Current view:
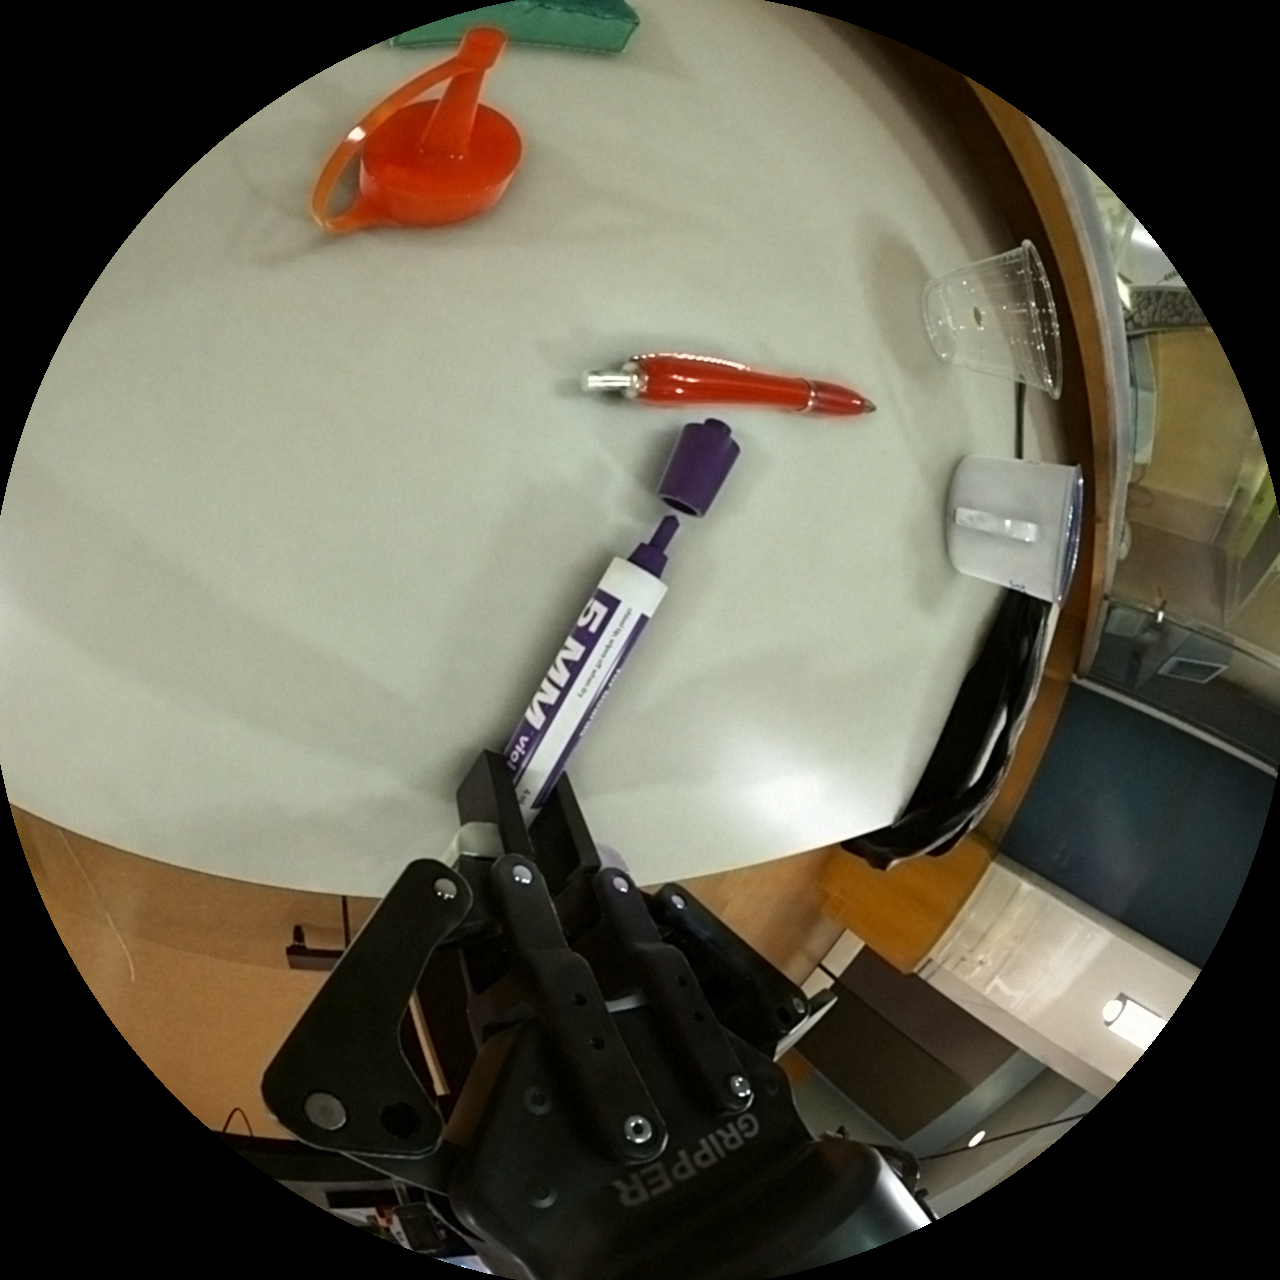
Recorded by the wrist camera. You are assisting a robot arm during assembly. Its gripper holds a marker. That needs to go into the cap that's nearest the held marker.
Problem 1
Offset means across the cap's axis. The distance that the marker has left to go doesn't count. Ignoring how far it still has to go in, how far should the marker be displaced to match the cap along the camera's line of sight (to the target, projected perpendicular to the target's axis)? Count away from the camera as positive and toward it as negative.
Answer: +3.8 mm
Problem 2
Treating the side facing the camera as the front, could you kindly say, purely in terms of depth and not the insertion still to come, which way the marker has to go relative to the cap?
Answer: Toward the back
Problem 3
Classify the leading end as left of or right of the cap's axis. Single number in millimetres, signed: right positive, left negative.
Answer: 0.0
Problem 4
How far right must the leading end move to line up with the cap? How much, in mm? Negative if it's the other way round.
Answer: 0.0
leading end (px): x=675, y=514
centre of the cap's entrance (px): x=679, y=506
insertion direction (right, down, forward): [0.43, -0.90, -0.07]
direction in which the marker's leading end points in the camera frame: [0.50, -0.86, -0.04]
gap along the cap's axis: 3.6 mm
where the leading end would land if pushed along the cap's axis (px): x=681, y=503
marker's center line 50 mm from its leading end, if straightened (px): x=600, y=675
